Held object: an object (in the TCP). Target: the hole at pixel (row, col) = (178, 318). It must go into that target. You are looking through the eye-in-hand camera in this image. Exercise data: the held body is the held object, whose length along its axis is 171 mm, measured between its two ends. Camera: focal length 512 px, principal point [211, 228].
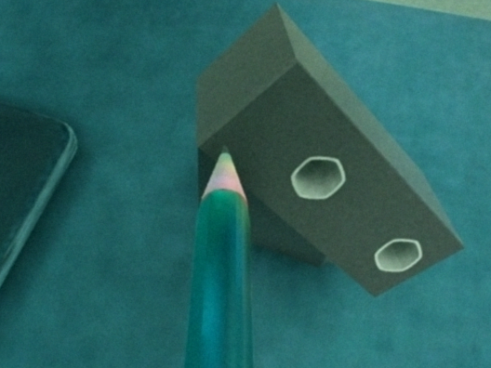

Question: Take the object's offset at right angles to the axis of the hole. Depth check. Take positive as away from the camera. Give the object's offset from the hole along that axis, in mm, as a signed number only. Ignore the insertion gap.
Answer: -16.2

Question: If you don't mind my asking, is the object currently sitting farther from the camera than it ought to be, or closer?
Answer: closer

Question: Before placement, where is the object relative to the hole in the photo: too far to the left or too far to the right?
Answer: It's too far to the left.

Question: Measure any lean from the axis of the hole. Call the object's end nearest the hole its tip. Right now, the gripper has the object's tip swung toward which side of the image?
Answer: Right

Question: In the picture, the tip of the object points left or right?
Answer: right
